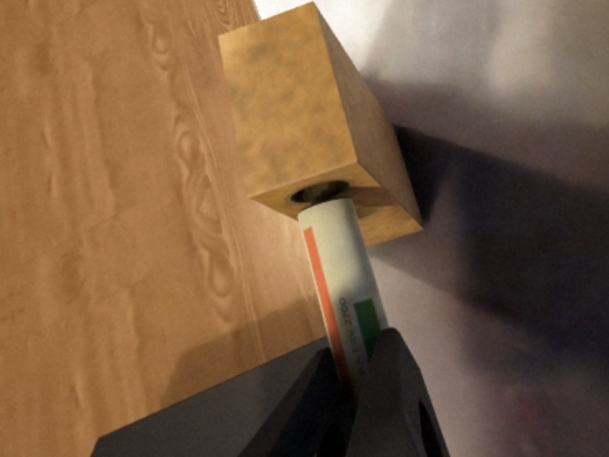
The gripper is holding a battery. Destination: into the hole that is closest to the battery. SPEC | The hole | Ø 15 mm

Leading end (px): [324, 205]
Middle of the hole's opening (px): [320, 192]
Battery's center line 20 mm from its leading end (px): [346, 287]
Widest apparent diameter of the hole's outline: 61 px
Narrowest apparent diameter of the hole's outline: 16 px
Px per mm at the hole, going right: 4.1
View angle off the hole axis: 75 degrees
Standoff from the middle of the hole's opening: 2.5 mm
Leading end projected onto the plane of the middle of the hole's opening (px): [322, 195]
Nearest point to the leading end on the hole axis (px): [322, 201]
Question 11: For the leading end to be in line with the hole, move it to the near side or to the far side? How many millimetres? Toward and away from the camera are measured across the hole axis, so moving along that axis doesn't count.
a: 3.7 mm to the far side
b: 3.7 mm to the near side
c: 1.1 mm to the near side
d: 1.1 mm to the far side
b
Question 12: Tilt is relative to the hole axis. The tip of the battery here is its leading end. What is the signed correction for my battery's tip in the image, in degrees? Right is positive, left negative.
2°
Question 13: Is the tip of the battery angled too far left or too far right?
Too far left
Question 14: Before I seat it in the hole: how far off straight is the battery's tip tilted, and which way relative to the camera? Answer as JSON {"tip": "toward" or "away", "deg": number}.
{"tip": "toward", "deg": 3}
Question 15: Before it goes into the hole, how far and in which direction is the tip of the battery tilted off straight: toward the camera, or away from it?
3° toward the camera
